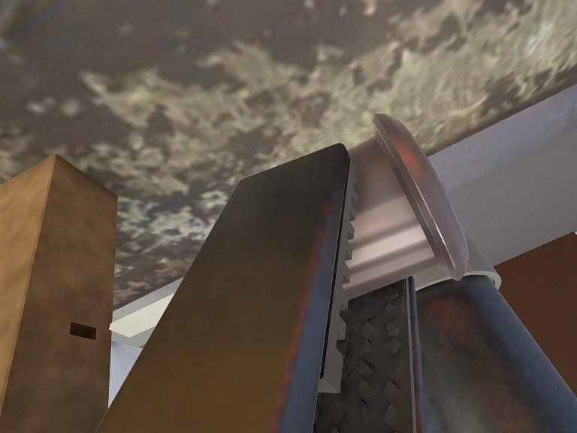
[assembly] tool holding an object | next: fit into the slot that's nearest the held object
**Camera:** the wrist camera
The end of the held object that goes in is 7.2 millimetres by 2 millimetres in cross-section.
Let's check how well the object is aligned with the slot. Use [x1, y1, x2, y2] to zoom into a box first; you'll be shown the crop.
[70, 260, 230, 420]
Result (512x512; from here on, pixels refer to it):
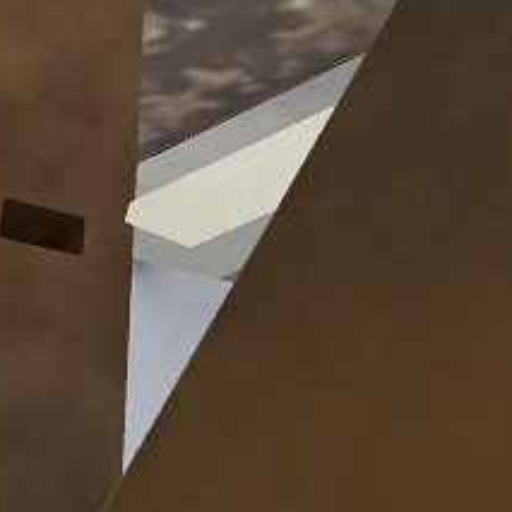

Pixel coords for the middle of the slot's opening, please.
(44, 227)

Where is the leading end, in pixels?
(160, 225)

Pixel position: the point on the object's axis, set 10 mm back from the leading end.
(240, 188)

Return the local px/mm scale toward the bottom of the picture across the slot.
10.8

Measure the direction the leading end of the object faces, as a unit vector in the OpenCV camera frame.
[-0.86, 0.43, 0.29]

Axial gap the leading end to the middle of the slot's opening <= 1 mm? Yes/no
no

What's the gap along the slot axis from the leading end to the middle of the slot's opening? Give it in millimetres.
11.3 mm

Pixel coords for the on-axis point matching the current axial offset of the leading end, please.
(144, 180)

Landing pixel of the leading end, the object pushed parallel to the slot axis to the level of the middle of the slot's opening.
(59, 271)

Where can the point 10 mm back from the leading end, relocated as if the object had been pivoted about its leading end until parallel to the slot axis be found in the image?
(252, 183)

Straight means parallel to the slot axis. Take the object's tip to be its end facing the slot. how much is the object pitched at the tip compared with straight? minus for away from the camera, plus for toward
-9°

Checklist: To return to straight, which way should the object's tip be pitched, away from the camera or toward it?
The tip should be pitched 9° toward the camera.

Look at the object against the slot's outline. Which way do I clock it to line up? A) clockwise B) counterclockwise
B

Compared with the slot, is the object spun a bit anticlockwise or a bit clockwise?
clockwise
